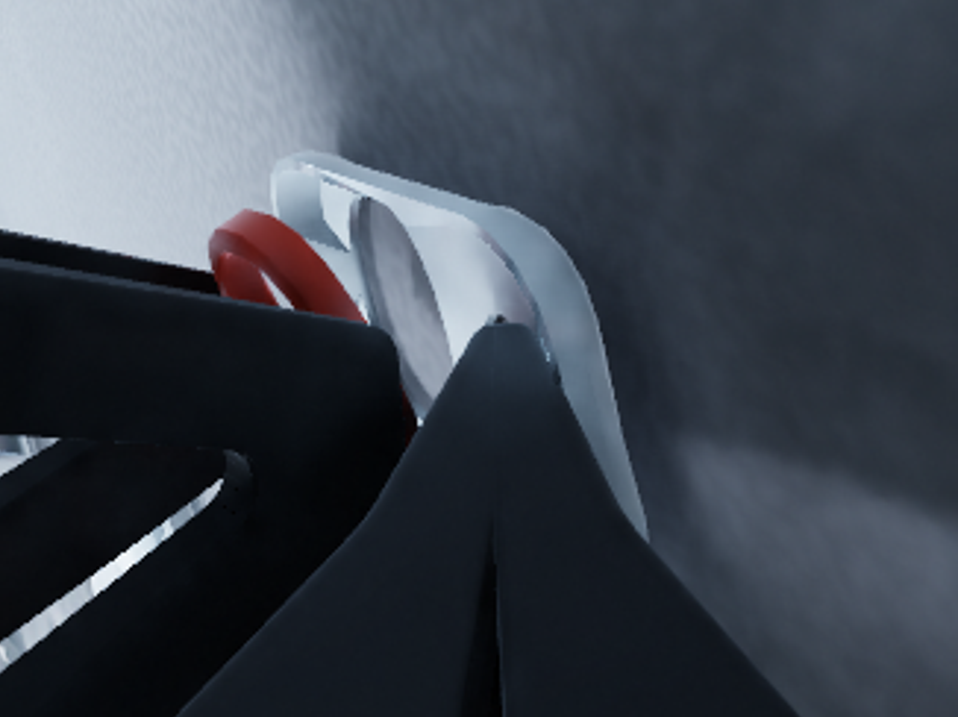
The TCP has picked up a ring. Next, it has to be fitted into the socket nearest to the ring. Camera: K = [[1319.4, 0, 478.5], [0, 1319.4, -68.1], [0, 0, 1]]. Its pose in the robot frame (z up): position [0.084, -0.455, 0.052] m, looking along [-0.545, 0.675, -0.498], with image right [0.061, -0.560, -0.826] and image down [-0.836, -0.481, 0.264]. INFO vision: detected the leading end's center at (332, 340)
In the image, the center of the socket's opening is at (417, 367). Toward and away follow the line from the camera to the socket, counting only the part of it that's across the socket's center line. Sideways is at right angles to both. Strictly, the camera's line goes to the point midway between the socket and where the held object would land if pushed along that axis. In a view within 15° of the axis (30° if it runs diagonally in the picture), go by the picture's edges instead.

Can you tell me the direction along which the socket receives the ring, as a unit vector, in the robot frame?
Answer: [0.00, 0.00, -1.00]
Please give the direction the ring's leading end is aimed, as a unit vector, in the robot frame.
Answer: [0.15, 0.17, -0.97]
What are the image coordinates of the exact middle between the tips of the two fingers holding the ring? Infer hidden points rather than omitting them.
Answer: (331, 381)
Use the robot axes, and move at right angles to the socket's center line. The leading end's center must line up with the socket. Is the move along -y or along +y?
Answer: -y
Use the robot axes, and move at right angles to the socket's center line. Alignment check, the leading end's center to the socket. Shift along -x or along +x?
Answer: -x
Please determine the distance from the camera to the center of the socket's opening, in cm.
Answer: 12.7 cm
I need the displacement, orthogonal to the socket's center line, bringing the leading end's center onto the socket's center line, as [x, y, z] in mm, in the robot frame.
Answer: [-3.3, -4.4, 0.0]
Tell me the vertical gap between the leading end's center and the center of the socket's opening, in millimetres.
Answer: 6 mm
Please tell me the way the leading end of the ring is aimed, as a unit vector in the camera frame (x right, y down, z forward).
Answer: [0.72, -0.46, 0.52]
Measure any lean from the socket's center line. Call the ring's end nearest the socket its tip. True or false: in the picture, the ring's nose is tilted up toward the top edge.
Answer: True
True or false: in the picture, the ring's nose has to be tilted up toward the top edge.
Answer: False
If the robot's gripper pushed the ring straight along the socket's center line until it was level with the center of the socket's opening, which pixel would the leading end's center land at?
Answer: (393, 310)
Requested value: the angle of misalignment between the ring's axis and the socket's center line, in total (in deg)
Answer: 13°
